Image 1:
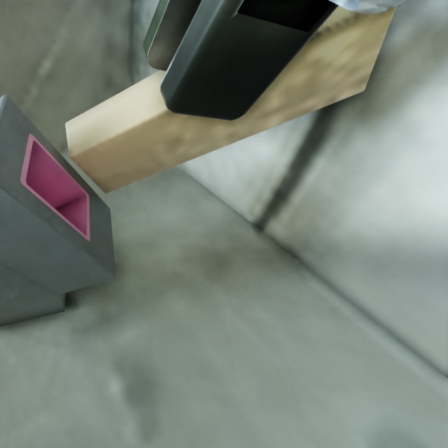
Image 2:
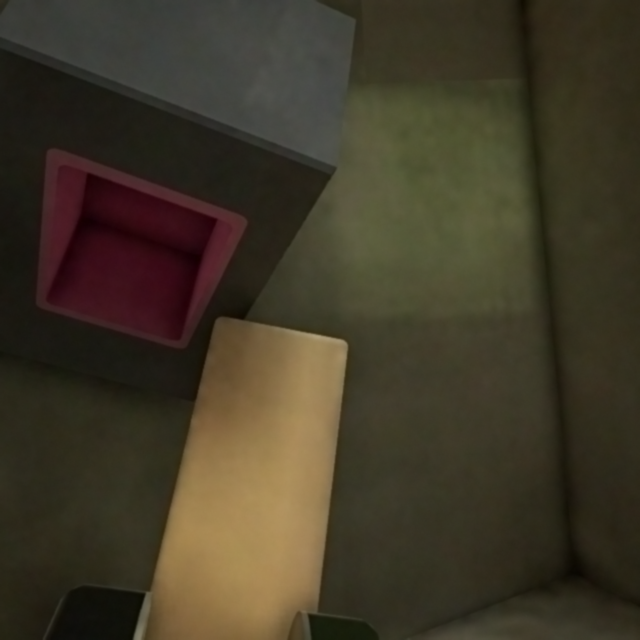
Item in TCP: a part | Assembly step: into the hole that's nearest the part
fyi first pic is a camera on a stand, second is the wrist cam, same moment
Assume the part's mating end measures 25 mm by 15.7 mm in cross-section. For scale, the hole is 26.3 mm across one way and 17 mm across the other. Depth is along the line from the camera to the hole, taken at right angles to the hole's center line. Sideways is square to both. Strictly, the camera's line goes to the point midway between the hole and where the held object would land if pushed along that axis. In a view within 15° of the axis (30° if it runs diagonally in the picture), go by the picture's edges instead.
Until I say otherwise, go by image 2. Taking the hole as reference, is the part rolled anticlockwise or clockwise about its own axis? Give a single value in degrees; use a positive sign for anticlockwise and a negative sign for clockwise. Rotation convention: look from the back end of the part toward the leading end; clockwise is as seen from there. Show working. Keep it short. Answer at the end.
Across its leading end, its midline runs from (210, 360) to (327, 381)
Matched to the hole, that would run from (212, 355) to (324, 385)
So it's rolled about 11° anticlockwise
Answer: 11

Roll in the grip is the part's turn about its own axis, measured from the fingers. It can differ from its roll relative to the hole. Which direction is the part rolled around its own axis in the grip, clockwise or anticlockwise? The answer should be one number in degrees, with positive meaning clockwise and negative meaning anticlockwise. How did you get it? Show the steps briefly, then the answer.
Across its leading end, its midline runs from (210, 360) to (327, 381)
Square in the fingers, that would run from (210, 359) to (327, 381)
So it's rolled about 1° anticlockwise
Answer: -1

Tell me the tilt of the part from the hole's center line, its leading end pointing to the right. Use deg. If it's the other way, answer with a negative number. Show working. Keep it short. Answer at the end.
Leading end at (269, 370)
20 mm back along its center line: (245, 529)
If it were straight, that would be at (243, 527)
The difference has a component of 3.0 px to the right
At about 8.83 px/mm, that's 3.0 / 8.83 = 0.3 mm
Its back end leans asin(0.3 / 20) = 1° that way, so its leading end points to the left
Answer: -1

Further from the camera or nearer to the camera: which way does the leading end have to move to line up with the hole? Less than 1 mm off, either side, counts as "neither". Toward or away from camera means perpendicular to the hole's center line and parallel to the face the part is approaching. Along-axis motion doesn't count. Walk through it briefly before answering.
Image 2: leading end at (269, 370), hole at (129, 268)
Image 1: leading end at (86, 161), hole at (61, 189)
Let g be the gap along the axis, d the offset away from image 2's camera, and s the offset to the right in image 2
s ≈ 18.8 mm
In image 2 it looks 6.9 mm out along the axis: 0.83 g + 0.55 d - 0.08 s = 6.9
In image 1 it looks -5.1 mm across the axis (down is positive): 0.7 d - 0.71 s = -5.1
Solving: g = 2.3 mm, d = 11.8 mm
Answer: Nearer

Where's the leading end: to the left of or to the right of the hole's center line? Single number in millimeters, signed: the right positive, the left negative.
18.8

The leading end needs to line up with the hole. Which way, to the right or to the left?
Left

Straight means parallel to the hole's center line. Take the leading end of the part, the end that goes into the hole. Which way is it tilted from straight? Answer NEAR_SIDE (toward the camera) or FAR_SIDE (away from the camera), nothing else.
NEAR_SIDE

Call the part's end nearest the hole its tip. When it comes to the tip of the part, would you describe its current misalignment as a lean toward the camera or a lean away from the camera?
Toward

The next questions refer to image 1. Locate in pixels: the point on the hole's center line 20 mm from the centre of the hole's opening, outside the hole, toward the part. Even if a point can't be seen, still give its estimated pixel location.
(125, 158)

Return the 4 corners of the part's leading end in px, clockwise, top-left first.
(63, 121), (99, 163), (105, 195), (68, 158)

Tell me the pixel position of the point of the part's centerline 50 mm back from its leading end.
(243, 82)

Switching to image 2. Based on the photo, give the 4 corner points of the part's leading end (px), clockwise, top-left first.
(216, 312), (350, 337), (310, 415), (205, 397)

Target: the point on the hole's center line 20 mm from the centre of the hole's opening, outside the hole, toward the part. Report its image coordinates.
(73, 435)

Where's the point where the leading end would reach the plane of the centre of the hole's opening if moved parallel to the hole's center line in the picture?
(272, 355)

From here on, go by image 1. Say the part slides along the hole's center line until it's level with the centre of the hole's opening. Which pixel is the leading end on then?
(80, 164)

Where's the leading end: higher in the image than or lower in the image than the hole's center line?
Higher

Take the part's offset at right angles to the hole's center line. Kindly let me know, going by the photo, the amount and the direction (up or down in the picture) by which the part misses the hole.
Up, 4.4 mm
